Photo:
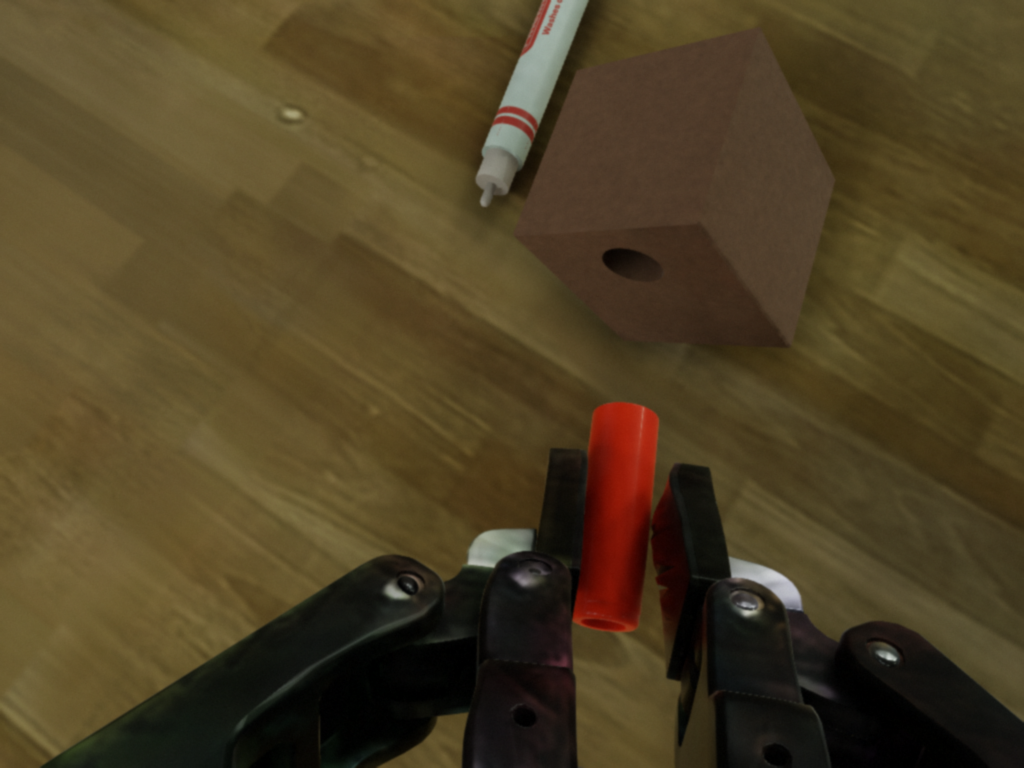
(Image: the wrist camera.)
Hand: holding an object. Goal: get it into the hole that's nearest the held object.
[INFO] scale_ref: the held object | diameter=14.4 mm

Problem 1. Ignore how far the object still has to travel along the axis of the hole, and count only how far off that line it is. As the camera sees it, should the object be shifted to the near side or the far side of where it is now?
the far side

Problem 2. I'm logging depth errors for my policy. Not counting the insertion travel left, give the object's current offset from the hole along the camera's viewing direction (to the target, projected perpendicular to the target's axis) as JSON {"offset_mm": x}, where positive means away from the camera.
{"offset_mm": -3.8}

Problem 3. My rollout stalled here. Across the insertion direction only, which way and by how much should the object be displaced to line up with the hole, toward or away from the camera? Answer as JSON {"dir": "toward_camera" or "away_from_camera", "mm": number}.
{"dir": "away_from_camera", "mm": 3.8}

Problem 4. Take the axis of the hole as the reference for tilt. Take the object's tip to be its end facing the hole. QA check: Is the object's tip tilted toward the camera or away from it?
The tip is tilted 10.3° away from the camera.

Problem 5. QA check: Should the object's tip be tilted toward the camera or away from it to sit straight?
The tip should be tilted 10.3° toward the camera.

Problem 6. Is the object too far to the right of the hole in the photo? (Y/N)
Y

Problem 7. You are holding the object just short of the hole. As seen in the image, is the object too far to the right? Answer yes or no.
Yes

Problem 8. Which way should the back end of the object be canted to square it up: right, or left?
It should be canted left.

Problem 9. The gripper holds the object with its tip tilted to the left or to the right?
The tip is tilted to the left.

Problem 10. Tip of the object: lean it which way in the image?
Right
